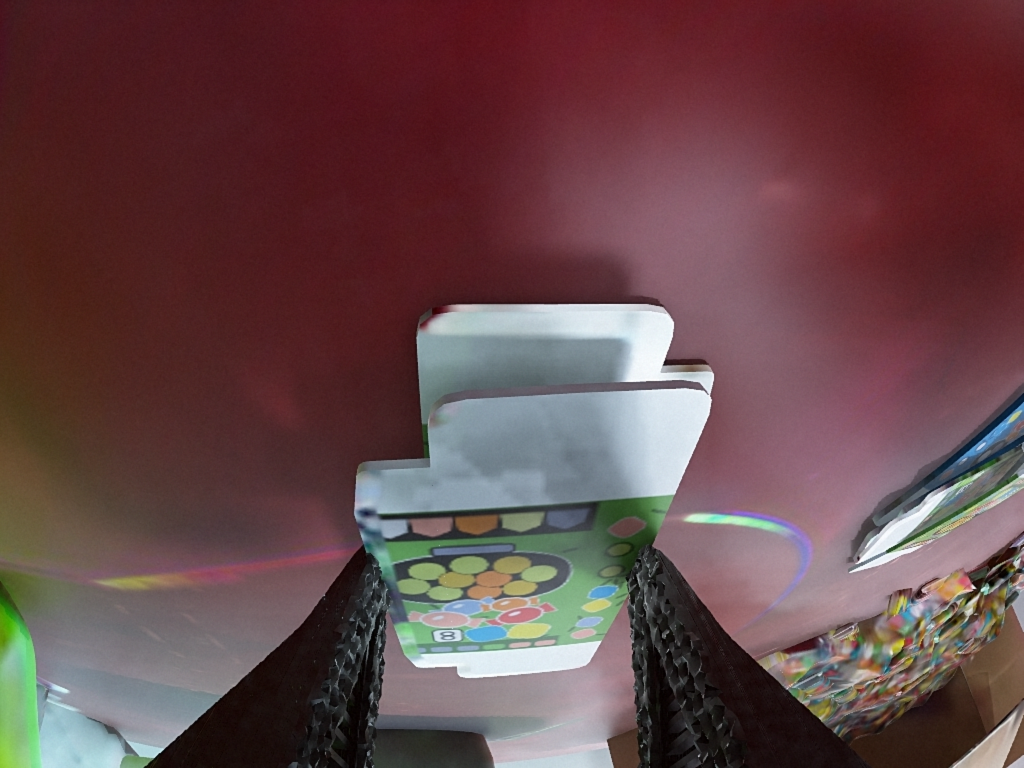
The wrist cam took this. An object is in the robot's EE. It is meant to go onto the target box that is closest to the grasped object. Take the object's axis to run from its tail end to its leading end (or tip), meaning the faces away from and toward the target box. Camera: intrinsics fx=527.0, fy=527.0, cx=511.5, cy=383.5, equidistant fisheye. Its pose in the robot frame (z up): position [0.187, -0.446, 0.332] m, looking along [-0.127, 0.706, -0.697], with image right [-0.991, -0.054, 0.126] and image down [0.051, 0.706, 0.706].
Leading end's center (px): (511, 591)
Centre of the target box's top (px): (549, 517)
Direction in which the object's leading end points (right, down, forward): [-0.12, -0.66, 0.74]
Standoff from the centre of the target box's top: 18.4 mm
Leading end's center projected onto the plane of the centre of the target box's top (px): (502, 527)
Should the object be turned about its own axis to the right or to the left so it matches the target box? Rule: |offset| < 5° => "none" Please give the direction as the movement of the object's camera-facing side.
none
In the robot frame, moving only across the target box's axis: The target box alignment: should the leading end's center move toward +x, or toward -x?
-x
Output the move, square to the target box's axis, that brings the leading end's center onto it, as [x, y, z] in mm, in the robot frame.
[-12.0, -2.9, 0.0]
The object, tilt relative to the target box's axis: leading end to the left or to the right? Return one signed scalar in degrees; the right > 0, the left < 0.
0
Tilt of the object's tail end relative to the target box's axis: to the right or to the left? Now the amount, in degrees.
0°
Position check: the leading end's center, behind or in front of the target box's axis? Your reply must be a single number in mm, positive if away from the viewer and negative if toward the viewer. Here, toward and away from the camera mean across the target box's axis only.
1.0
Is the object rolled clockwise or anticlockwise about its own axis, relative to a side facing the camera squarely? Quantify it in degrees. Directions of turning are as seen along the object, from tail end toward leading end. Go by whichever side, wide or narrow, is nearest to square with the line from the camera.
6° clockwise
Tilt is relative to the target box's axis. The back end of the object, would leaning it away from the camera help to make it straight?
Yes
